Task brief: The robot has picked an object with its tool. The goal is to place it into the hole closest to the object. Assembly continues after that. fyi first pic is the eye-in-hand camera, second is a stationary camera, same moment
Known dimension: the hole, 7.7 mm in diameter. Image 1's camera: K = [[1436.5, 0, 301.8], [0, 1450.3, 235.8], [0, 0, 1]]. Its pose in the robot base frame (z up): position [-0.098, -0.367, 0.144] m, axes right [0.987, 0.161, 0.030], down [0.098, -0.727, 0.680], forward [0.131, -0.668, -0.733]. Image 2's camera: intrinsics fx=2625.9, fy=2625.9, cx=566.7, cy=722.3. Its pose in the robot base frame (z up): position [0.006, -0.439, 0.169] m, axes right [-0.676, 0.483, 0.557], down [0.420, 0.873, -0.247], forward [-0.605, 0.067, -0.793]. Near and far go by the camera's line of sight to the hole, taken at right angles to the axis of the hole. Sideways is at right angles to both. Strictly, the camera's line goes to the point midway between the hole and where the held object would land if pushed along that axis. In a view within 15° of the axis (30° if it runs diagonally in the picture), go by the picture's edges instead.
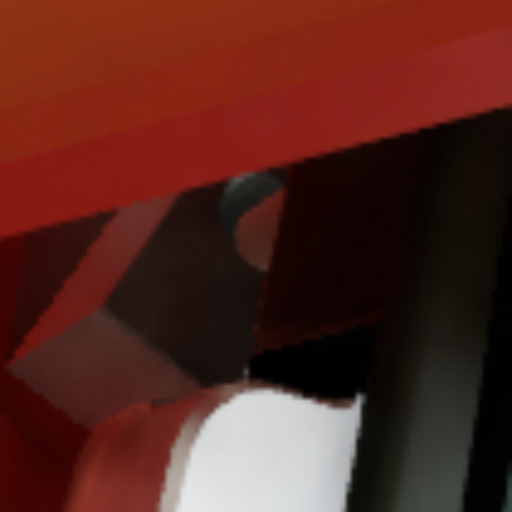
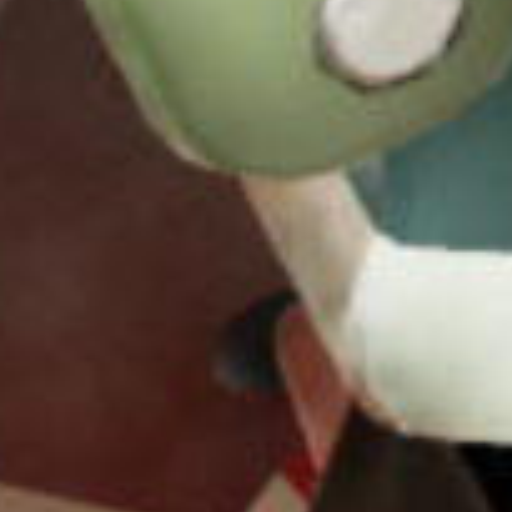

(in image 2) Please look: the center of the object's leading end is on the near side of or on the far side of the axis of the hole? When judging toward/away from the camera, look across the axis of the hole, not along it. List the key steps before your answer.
Image 2: leading end at (316, 313), hole at (274, 343)
Image 1: leading end at (255, 244), hole at (258, 211)
Let g be the gap along the axis, d the offset away from image 2's camera, and s the offset to the right in image 2
s ≈ 3.0 mm
In image 2 it looks -0.1 mm out along the axis: 0.75 g + 0.66 d - 0.01 s = -0.1
In image 1 it looks 2.4 mm across the axis (down is positive): -1.0 d - 0.08 s = 2.4
Solving: g = 2.2 mm, d = -2.6 mm
So: near side

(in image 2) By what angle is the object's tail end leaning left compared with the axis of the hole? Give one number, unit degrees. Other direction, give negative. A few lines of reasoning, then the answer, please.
Leading end at (316, 313)
10 mm back along its center line: (367, 444)
If it were straight, that would be at (395, 426)
The difference has a component of 33.7 px left
At about 18.05 px/mm, that's 33.7 / 18.05 = 1.9 mm
Its tail end leans asin(1.9 / 10) = 11° that way, so its leading end points right
So: 11

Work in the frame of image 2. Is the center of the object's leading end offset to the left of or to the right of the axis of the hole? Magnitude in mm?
3.0 mm right
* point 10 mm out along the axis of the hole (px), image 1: (302, 184)
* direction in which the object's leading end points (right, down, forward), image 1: [-0.55, 0.31, 0.77]
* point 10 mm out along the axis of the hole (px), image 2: (350, 454)
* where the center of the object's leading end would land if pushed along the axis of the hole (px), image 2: (299, 288)
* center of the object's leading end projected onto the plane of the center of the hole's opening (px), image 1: (245, 249)

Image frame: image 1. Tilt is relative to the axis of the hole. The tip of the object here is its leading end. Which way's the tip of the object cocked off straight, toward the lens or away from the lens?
Toward
